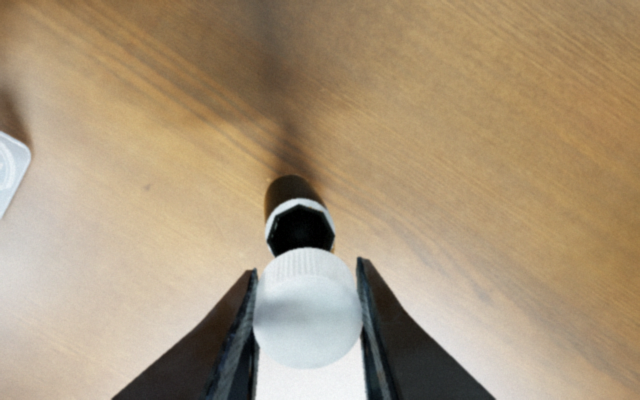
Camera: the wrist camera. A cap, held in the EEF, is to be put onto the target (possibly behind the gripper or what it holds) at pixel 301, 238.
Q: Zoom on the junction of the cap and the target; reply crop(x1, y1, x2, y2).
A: crop(190, 140, 440, 390)
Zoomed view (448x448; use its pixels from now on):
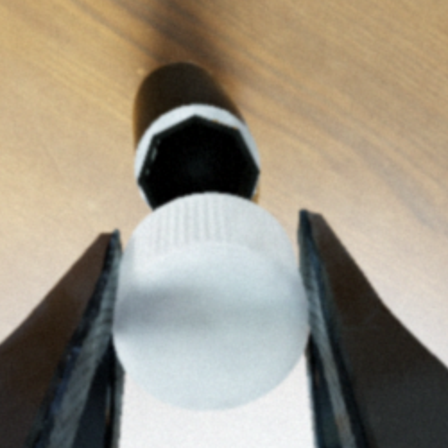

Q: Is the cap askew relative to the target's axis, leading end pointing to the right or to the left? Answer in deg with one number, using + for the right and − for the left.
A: 0

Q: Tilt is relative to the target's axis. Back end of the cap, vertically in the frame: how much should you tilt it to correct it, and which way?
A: 15°, up

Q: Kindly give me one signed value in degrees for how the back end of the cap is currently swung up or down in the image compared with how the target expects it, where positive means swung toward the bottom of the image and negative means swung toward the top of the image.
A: +15°

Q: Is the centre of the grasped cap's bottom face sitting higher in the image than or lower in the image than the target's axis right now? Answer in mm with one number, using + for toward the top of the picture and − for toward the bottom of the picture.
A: -14.5

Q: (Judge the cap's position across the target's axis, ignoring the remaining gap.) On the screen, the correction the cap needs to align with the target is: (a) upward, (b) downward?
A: (a) upward

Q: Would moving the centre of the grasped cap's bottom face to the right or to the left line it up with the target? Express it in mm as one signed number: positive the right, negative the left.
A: -1.3
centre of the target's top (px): (199, 176)
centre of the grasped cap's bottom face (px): (208, 273)
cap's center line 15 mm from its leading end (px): (212, 327)
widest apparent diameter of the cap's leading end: 175 px
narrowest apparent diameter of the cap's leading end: 154 px
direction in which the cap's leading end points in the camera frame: [-0.08, -0.27, 0.96]

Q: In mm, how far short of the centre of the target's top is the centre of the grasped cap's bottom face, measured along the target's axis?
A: Unclear from nearly end-on: probably 15 to 28 mm. A side view would help.
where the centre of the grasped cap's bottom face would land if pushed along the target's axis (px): (205, 246)
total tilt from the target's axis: 15 degrees
